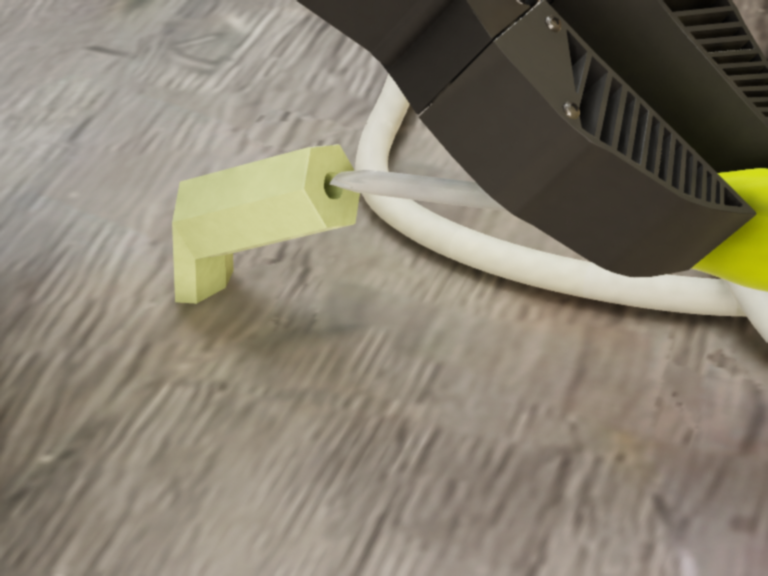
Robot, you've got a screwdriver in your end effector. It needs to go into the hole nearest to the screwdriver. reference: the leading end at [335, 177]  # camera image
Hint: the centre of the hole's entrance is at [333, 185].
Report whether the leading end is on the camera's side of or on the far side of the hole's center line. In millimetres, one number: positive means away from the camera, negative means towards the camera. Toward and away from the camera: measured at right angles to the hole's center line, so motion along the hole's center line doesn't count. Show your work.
Leading end at [335, 177], hole at [333, 185]
Gap along the axis ≈ 1.2 mm
Pushed straight in, it lands at [331, 178]
Its miss has a component of 0.4 px towards the camera
Scale that way ≈ 2.67 px/mm
Offset = 0.4 / 2.67 = 0.1 mm
=> -0.1

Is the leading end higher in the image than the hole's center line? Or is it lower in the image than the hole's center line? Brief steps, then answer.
Leading end at [335, 177], hole at [333, 185]
Gap along the axis ≈ 1.2 mm
Pushed straight in, it lands at [331, 178]
Its miss has a component of 7.0 px up in the image
Scale that way ≈ 4.32 px/mm
Offset = 7.0 / 4.32 = 1.6 mm
=> Higher

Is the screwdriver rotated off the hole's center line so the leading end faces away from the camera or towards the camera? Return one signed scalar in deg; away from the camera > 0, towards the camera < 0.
-5

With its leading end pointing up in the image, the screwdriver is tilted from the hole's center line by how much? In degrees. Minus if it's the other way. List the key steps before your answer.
Leading end at [335, 177]
50 mm back along its center line: [527, 201]
If it were straight, that would be at [509, 133]
The difference has a component of 70.1 px down in the image
At about 4.55 px/mm, that's 70.1 / 4.55 = 15.4 mm
Its rear end leans asin(15.4 / 50) = 18° that way, so its leading end points up in the image
=> +18
